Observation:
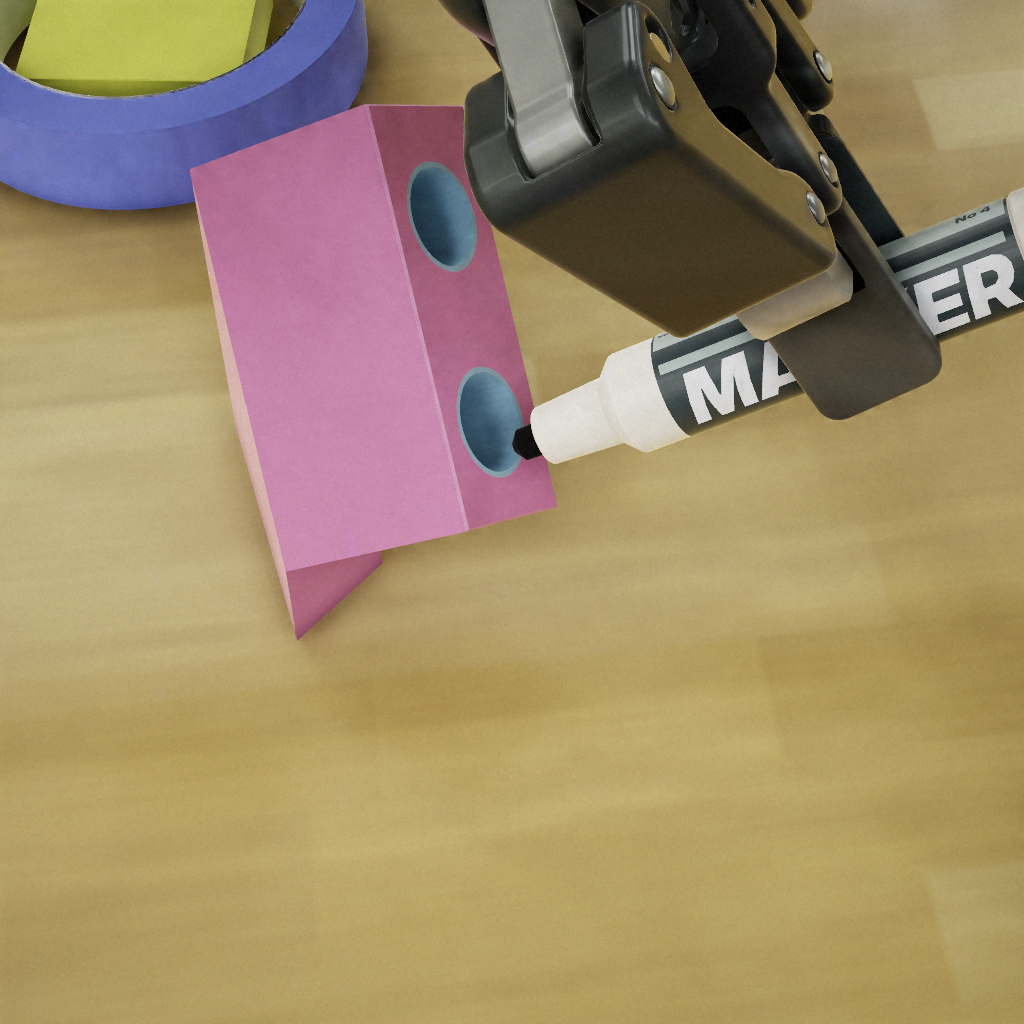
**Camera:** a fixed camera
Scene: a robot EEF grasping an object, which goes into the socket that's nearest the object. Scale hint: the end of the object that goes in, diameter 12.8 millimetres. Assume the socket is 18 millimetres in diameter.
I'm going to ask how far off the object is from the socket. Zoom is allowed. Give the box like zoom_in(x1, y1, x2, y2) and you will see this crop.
zoom_in(370, 300, 800, 730)
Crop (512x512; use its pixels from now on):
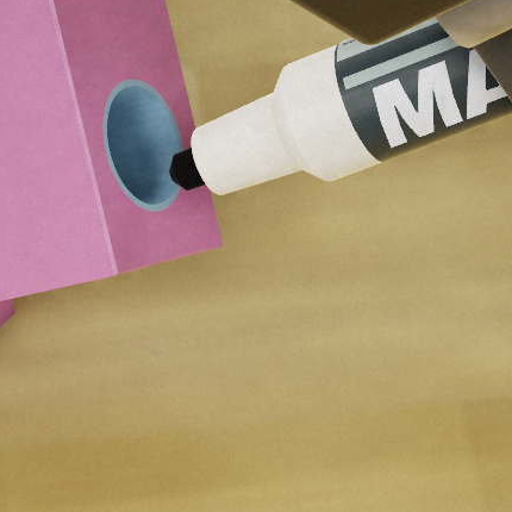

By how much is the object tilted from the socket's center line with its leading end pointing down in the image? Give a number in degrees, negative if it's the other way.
6.7

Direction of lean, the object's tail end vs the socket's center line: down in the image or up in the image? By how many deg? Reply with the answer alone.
6.7° up

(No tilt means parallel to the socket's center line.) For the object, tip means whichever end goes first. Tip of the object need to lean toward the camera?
No

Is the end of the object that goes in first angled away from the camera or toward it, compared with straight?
toward

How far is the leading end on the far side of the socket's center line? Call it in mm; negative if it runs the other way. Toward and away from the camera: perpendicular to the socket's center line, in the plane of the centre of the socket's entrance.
-1.5
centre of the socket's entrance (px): [144, 145]
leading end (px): [173, 175]
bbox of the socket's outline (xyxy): [107, 85, 180, 204]
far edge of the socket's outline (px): [177, 137]
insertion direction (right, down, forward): [-0.80, 0.18, 0.57]
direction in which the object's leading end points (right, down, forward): [-0.87, 0.32, 0.37]
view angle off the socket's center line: 55.5°
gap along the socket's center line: 4.7 mm
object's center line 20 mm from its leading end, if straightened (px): [285, 147]
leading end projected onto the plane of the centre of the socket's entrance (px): [147, 181]
